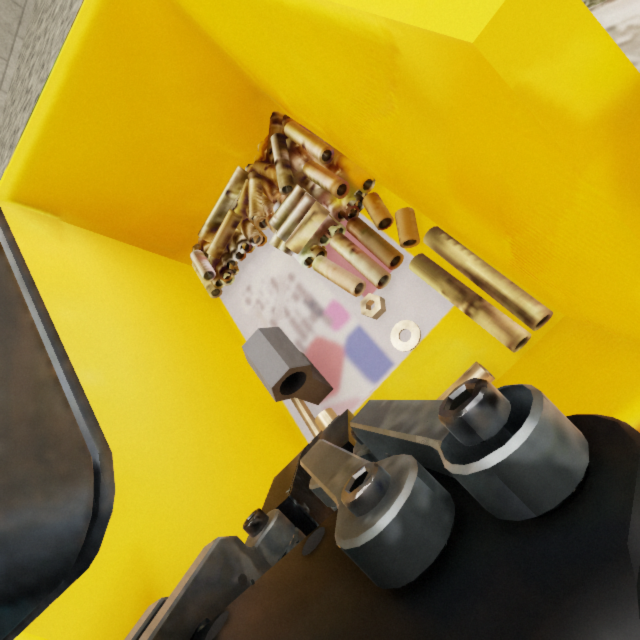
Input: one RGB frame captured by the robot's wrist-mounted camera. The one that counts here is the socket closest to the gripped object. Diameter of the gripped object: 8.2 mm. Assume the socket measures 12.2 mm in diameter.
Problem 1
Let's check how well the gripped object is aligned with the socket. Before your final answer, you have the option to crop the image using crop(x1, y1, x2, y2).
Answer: crop(260, 340, 360, 440)
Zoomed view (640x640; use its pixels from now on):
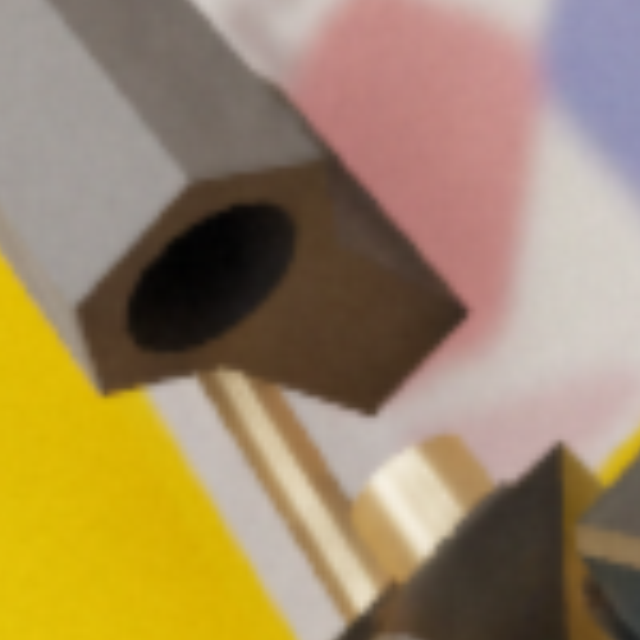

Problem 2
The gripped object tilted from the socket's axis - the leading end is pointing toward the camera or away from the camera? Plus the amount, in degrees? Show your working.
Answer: If it were straight, the gripped object would be seen about 64° from end-on
It's seen about 70° from end-on
Its tail end leans 70 - 64 = 6° away from the camera, so its leading end points toward the camera
Answer: Toward, 6°

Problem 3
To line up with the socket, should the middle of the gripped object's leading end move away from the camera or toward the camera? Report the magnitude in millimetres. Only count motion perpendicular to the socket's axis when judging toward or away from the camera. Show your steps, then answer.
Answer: Leading end at (406, 480), socket at (212, 278)
Gap along the axis ≈ 14.9 mm
Pushed straight in, it lands at (275, 313)
Its miss has a component of 66.5 px away from the camera
Scale that way ≈ 8.33 px/mm
Offset = 66.5 / 8.33 = 8.0 mm
Answer: Toward, 8.0 mm

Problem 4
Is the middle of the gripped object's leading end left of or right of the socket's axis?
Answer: Right

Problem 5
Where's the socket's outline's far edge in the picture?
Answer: (245, 319)

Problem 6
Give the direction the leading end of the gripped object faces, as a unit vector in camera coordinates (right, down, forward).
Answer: [-0.57, -0.64, 0.52]

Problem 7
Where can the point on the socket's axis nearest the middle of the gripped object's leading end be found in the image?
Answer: (345, 451)
